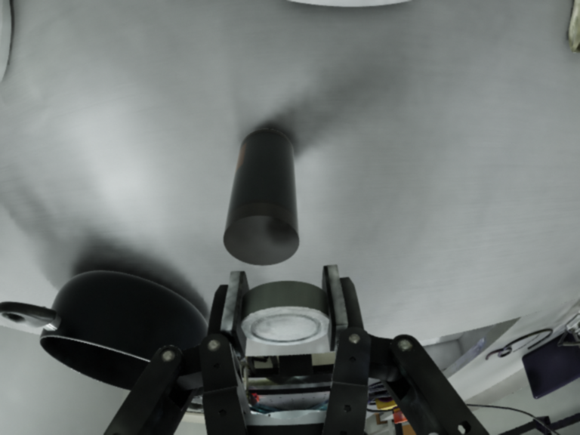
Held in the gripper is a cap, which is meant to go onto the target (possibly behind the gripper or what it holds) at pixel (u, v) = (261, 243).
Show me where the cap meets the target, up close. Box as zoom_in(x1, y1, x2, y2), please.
zoom_in(170, 160, 380, 370)
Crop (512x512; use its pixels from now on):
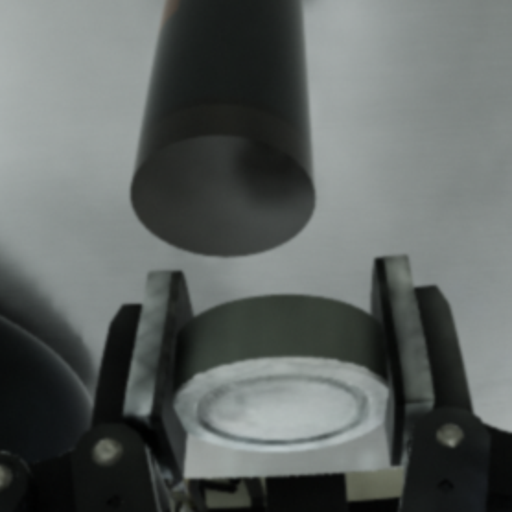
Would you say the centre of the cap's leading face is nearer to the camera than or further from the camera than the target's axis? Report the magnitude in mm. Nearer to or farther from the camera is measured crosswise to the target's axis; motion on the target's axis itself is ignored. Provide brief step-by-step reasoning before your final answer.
Leading end at (280, 351), target at (222, 202)
Gap along the axis ≈ 34.9 mm
Pushed straight on, it lands at (277, 210)
Its miss has a component of 7.3 px further from the camera
Scale that way ≈ 2.98 px/mm
Offset = 7.3 / 2.98 = 2.4 mm
Answer: 2.4 mm further
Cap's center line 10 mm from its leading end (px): (282, 399)
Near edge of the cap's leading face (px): (285, 294)
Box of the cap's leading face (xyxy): [173, 294, 386, 395]
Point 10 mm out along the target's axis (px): (221, 239)
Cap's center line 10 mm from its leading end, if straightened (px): (281, 398)
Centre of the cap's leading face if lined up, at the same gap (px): (217, 344)
